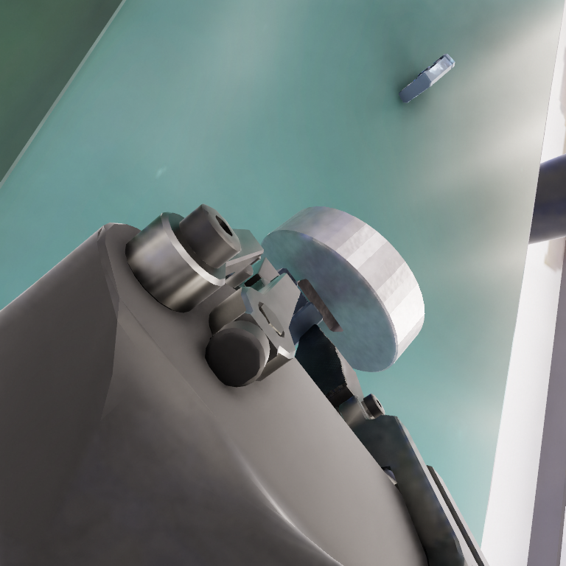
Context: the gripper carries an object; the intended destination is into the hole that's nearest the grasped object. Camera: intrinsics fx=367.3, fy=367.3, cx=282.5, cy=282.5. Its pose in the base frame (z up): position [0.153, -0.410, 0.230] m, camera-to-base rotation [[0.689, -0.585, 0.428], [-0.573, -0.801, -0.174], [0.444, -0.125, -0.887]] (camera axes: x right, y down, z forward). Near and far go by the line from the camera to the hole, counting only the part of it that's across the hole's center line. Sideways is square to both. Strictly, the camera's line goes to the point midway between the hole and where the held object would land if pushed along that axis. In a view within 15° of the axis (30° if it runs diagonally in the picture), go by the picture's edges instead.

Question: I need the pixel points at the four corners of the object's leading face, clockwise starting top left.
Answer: (278, 268), (285, 266), (325, 318), (315, 318)
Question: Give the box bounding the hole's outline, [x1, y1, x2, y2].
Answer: [295, 278, 344, 331]
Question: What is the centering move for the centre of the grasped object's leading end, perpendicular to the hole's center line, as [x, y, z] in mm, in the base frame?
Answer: [0.0, -10.5, -0.4]
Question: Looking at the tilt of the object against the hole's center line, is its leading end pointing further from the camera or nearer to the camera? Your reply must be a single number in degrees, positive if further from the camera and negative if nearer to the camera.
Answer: -7
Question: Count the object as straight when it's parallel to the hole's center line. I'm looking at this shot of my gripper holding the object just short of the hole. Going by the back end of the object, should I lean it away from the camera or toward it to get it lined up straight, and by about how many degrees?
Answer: Toward the camera, 7°
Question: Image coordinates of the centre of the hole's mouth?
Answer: (319, 306)
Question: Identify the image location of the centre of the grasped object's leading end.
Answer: (301, 293)
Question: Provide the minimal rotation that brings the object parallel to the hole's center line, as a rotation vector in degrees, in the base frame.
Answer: [0, 7, -2]
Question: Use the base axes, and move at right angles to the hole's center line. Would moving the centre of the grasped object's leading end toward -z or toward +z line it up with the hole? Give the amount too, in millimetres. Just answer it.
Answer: 0.4 mm -z
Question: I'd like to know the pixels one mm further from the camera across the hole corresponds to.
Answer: 1.0
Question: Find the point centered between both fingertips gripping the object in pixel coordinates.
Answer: (290, 304)
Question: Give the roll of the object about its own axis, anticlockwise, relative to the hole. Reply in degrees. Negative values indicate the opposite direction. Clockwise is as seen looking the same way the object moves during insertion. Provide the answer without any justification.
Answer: +1
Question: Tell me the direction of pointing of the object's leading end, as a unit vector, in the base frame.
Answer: [0.99, 0.03, 0.12]
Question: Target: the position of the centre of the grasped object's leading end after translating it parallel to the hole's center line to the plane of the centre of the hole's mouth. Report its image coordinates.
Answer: (307, 288)
